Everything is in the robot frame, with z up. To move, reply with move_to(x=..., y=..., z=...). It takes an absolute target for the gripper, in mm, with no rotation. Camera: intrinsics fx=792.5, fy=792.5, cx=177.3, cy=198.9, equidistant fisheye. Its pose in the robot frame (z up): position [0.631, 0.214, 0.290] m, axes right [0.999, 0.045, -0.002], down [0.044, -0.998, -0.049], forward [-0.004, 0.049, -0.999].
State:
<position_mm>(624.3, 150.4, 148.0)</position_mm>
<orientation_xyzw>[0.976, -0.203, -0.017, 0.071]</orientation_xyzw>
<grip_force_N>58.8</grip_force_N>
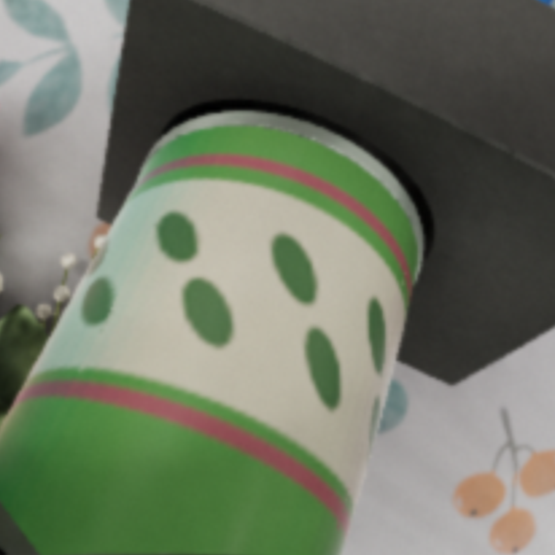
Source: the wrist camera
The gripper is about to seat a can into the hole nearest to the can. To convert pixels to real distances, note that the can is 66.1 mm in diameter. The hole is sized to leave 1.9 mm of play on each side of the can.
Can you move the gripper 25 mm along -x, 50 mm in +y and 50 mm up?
move_to(x=599.3, y=200.4, z=198.0)
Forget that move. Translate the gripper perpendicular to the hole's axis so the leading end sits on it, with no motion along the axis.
move_to(x=624.6, y=147.6, z=143.1)
